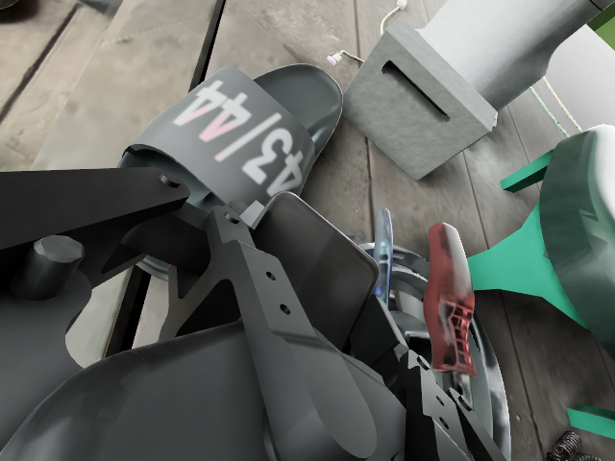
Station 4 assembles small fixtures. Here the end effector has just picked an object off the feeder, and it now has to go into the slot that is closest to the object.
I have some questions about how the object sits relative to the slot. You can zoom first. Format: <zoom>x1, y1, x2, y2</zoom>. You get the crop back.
<zoom>240, 20, 590, 370</zoom>
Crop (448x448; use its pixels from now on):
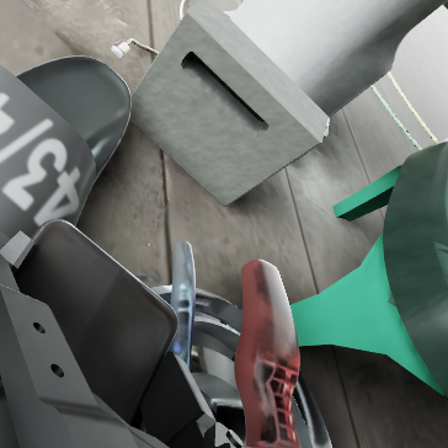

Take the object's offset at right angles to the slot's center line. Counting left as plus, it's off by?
-3.0 mm

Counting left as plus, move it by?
3.0 mm

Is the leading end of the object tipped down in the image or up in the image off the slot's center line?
up

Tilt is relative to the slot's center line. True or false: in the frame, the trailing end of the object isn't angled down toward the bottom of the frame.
False

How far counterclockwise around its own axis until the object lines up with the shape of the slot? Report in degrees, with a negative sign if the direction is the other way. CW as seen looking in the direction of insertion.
+4

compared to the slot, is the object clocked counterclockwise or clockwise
clockwise

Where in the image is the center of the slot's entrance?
(224, 95)

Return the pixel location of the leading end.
(119, 266)

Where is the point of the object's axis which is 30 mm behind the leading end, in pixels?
(82, 326)

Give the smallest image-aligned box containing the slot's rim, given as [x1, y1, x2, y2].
[182, 51, 266, 136]

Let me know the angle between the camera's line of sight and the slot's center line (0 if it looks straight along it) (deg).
25 degrees

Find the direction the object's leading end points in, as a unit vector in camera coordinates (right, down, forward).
[0.52, -0.77, 0.37]

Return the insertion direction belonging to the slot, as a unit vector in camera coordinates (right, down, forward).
[0.49, -0.69, 0.52]

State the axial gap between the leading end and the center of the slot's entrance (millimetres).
168.8 mm

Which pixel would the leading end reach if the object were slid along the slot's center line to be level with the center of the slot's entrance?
(228, 96)
